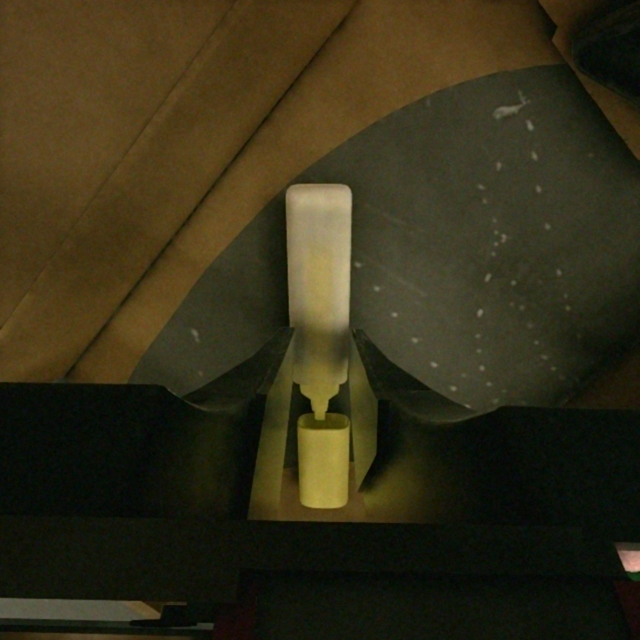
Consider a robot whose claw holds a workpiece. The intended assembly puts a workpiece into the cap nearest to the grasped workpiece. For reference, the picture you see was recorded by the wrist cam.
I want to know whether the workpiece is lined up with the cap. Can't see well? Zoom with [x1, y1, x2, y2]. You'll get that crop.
[280, 350, 390, 460]
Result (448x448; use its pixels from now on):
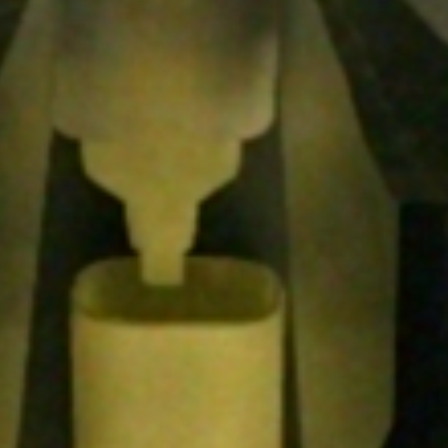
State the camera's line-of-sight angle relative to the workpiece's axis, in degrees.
51
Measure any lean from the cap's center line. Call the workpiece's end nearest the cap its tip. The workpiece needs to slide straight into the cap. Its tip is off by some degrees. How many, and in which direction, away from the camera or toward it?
9 degrees, away from the camera.
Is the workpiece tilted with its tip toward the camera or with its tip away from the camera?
It's tilted 9° with its tip away from the camera.
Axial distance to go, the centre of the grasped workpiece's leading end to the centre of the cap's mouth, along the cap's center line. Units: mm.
2.2 mm
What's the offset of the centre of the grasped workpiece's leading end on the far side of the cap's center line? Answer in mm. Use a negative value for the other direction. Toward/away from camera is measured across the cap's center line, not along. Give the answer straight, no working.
-1.7
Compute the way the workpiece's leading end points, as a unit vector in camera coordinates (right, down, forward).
[0.00, 0.92, 0.40]
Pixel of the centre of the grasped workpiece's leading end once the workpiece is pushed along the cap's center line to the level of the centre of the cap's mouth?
(162, 298)
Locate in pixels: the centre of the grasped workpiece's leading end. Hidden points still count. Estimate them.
(161, 280)
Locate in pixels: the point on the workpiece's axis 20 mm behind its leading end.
(161, 127)
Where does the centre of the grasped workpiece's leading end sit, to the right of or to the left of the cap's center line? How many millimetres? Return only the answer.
1.7 mm left
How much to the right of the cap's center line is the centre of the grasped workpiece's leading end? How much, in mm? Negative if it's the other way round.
-1.7
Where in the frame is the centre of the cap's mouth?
(177, 290)
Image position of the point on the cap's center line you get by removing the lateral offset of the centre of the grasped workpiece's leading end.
(177, 272)
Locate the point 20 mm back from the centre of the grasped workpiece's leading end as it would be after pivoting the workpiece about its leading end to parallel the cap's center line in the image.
(160, 112)
